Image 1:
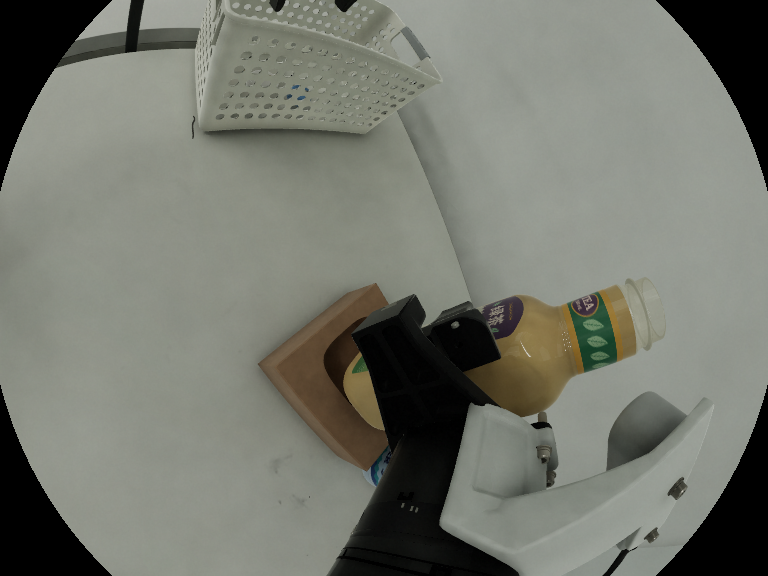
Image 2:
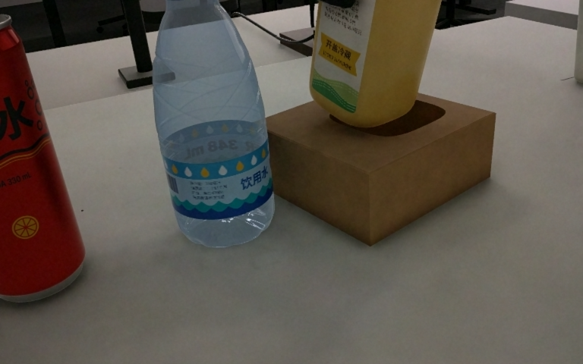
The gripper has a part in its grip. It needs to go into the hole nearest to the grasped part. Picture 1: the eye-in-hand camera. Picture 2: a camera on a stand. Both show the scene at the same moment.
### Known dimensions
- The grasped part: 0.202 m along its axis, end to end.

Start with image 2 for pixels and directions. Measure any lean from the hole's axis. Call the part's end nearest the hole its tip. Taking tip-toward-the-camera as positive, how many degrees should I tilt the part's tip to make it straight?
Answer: 9 degrees
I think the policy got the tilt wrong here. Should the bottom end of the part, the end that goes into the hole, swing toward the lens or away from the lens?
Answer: toward
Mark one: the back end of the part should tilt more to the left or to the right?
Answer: left
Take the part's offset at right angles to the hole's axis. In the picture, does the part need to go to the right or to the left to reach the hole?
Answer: It needs to go to the right.
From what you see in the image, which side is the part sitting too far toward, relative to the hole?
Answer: The left
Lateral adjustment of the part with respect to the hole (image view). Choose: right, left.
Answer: Right
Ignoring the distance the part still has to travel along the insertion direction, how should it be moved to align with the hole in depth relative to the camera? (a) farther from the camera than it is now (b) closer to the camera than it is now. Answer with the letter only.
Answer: a
